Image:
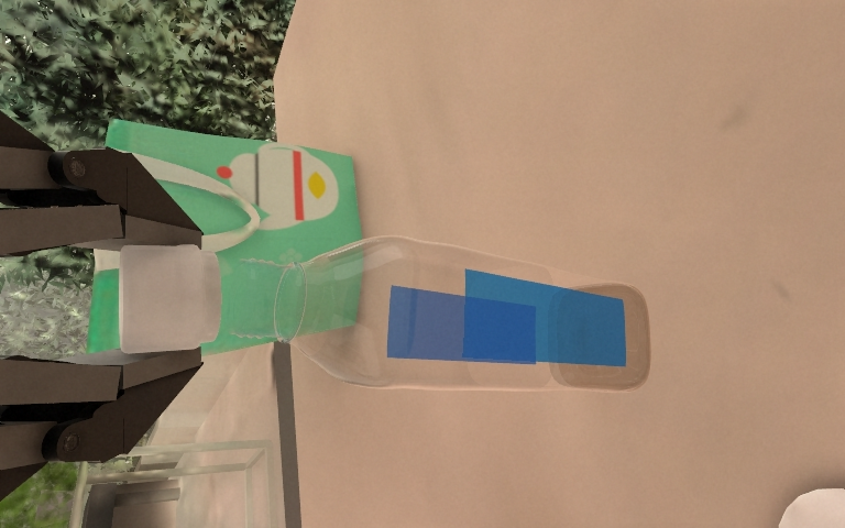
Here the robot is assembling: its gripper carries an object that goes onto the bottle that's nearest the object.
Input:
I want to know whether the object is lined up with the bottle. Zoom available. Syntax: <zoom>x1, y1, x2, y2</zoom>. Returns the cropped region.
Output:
<zoom>80, 180, 270, 370</zoom>
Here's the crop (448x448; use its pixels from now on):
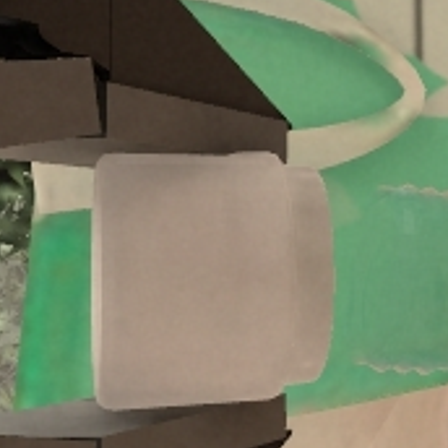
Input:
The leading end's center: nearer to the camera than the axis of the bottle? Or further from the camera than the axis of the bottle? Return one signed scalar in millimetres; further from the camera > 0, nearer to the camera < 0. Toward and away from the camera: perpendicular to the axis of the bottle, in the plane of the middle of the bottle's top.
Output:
-3
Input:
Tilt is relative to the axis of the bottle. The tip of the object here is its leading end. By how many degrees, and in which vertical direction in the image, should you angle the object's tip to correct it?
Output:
9° down
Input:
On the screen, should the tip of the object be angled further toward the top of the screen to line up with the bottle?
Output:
No
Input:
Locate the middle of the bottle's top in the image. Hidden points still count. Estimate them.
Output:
x=383, y=275
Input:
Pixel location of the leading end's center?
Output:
x=311, y=273
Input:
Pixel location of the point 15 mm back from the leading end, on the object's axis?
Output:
x=184, y=277
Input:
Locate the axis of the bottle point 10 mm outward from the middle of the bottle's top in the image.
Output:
x=308, y=267
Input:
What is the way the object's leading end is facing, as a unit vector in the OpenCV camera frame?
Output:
[0.82, 0.00, 0.57]
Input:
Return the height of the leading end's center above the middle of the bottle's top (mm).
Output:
10
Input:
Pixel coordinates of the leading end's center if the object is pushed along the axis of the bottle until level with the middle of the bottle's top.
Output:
x=387, y=281
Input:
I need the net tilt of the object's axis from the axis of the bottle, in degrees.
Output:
9
